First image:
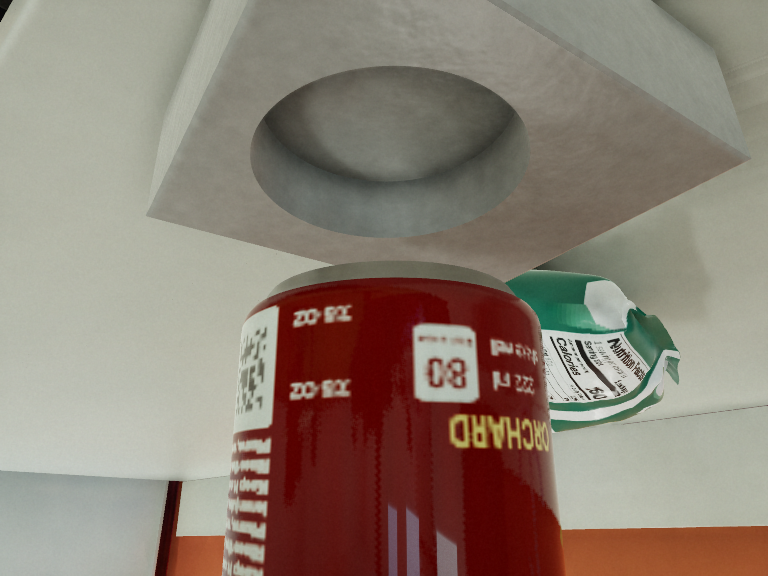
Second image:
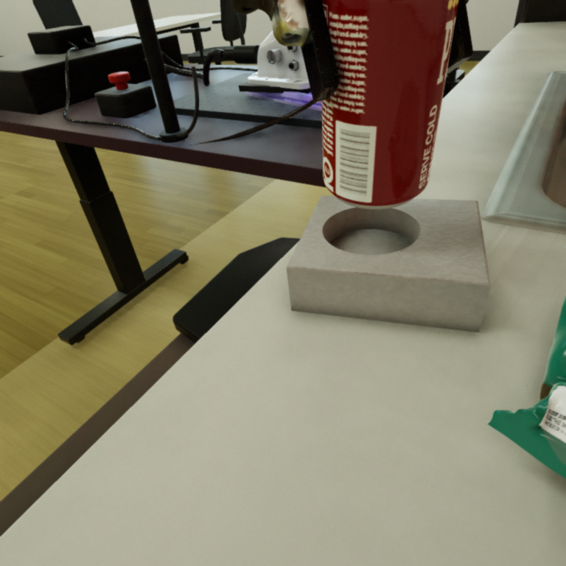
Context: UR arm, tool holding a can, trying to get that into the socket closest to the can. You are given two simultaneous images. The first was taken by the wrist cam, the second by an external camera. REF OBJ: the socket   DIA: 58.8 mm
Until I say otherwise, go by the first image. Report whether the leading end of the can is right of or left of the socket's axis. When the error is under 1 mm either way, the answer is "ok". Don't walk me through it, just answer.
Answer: ok
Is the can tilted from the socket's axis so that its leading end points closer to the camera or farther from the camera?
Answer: closer
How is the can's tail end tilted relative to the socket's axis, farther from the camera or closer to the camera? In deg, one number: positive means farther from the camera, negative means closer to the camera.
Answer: 5
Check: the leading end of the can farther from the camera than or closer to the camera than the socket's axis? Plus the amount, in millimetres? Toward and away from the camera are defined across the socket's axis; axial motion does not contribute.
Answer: 4.1 mm farther
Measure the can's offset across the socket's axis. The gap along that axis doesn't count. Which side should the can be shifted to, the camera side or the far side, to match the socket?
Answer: The camera side, 4.1 mm.
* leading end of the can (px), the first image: (390, 303)
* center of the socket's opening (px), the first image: (390, 171)
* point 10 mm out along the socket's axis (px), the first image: (391, 211)
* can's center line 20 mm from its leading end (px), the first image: (391, 404)
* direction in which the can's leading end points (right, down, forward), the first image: [-0.01, -0.95, 0.32]
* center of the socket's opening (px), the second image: (370, 228)
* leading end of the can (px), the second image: (374, 186)
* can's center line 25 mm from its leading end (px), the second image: (377, 144)
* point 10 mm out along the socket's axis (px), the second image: (370, 213)
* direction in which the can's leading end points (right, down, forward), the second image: [0.08, 0.74, 0.67]
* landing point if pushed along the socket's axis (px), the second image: (372, 231)
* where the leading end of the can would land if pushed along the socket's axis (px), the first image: (388, 182)
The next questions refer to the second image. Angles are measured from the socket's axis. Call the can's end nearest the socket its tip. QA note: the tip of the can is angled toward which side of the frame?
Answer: Left
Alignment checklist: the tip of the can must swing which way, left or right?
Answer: right
